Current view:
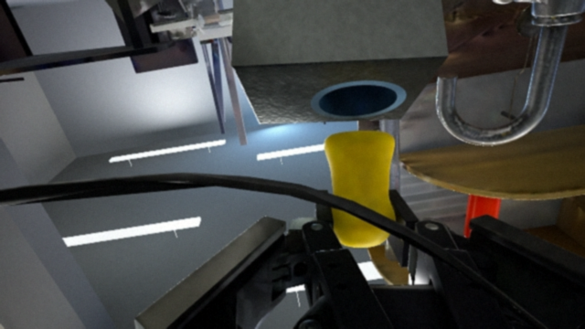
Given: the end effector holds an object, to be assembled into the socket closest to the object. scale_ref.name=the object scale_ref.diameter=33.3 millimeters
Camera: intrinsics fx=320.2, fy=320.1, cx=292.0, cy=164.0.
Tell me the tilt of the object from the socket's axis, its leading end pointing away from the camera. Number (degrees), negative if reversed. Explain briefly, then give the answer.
If it were straight, the object would be seen about 73° from end-on
It's seen about 79° from end-on
Its rear end leans 79 - 73 = 6° farther from the camera, so its leading end points closer to the camera
Final answer: -6
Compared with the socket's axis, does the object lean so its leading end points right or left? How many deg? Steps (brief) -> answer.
Leading end at [358, 137]
50 mm back along its center line: [360, 242]
If it were straight, that would be at [364, 243]
The difference has a component of 3.7 px left
At about 2.22 px/mm, that's 3.7 / 2.22 = 1.7 mm
Its rear end leans asin(1.7 / 50) = 2° that way, so its leading end points right
Final answer: Right, 2°
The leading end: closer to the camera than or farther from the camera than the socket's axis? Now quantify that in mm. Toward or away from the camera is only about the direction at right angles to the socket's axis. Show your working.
Leading end at [358, 137], socket at [356, 102]
Gap along the axis ≈ 11.4 mm
Pushed straight in, it lands at [356, 115]
Its miss has a component of 13.0 px farther from the camera
Scale that way ≈ 0.8 px/mm
Offset = 13.0 / 0.8 = 16.2 mm
Final answer: Farther, 16.2 mm
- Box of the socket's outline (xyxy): [318, 84, 397, 116]
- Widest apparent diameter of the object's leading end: 69 px
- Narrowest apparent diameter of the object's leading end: 13 px
